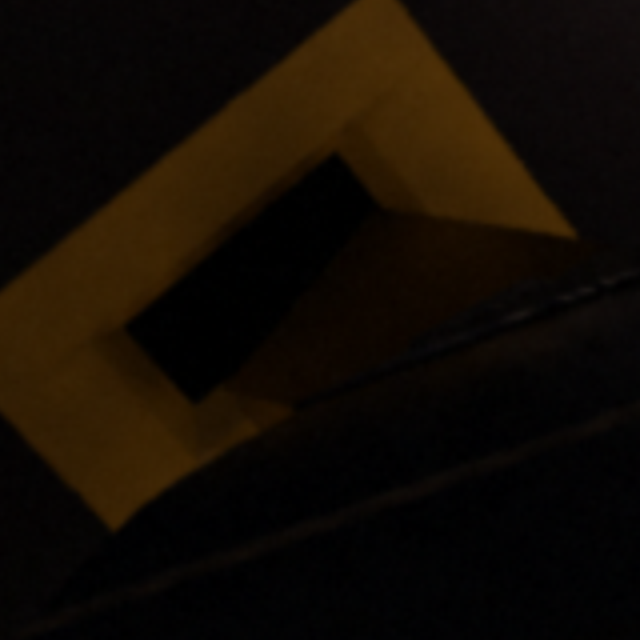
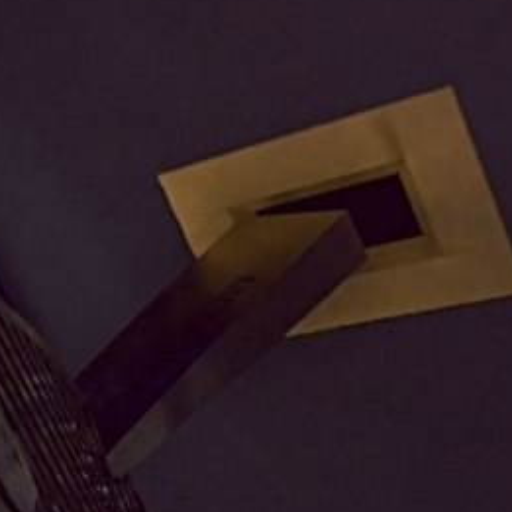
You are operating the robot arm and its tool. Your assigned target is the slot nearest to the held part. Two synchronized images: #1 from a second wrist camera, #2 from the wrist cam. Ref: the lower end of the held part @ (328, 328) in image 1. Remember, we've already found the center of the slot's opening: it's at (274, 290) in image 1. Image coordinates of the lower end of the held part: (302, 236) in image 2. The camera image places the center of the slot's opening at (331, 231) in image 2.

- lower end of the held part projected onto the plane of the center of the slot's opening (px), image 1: (305, 300)
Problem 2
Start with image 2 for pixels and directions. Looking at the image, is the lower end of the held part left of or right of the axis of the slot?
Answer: left
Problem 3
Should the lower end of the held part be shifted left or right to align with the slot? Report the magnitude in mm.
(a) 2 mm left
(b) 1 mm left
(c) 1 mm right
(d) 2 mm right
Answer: d
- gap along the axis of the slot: 3 mm
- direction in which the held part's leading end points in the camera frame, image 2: [0.71, -0.59, 0.39]
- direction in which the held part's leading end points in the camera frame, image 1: [-0.66, -0.01, 0.75]
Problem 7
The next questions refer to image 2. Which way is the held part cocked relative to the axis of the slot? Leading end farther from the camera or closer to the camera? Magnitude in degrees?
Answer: closer, 18 degrees
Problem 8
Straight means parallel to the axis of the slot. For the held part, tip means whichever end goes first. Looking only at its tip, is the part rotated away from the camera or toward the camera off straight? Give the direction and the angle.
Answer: Toward the camera, 18°
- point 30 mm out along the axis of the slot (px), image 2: (194, 445)
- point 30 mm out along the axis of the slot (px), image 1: (511, 582)
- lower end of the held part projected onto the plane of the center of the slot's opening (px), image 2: (315, 217)
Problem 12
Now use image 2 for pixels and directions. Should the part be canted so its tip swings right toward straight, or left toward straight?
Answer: Left
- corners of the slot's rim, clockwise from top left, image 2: (234, 211), (401, 167), (434, 252), (269, 287)
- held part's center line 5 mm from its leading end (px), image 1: (389, 340)
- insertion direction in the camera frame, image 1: [-0.44, -0.28, 0.85]
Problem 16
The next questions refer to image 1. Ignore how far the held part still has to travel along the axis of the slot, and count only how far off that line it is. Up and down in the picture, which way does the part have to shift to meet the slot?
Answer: Up
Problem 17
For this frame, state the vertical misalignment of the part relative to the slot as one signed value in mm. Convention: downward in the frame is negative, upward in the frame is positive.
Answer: -1 mm
